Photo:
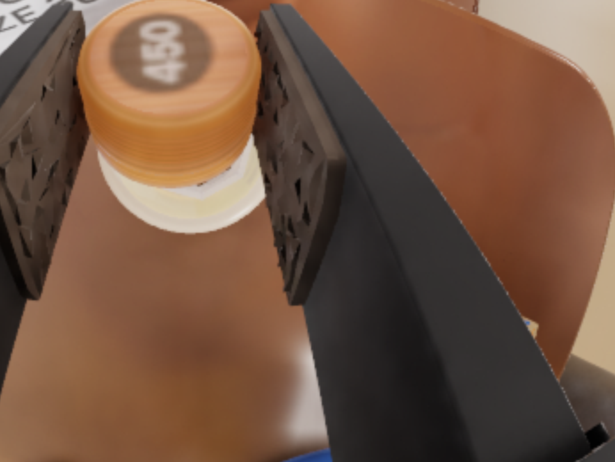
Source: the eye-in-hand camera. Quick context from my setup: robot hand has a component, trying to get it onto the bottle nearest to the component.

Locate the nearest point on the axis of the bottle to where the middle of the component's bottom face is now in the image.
[196, 140]
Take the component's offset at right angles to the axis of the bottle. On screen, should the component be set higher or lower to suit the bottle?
lower
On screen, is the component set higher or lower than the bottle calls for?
higher
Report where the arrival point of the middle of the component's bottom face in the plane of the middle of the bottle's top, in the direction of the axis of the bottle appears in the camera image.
[172, 118]
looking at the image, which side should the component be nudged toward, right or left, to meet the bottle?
right
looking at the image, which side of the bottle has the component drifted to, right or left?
left
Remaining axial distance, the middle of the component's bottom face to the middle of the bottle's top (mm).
Can't tell exactly when looking along the axis: probably 6 to 17 mm. A look from the side would help.
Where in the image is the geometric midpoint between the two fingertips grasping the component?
[171, 68]
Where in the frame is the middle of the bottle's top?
[195, 139]
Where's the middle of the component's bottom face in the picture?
[171, 115]
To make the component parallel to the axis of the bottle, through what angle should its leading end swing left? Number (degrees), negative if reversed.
0
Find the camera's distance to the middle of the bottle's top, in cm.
9.7 cm
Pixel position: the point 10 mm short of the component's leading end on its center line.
[169, 83]
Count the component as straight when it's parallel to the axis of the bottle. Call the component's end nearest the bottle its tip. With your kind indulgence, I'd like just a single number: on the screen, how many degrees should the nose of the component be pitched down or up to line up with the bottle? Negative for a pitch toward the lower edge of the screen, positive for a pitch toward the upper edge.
+32°
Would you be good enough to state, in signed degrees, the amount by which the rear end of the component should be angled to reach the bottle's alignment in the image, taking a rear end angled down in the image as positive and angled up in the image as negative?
+32°
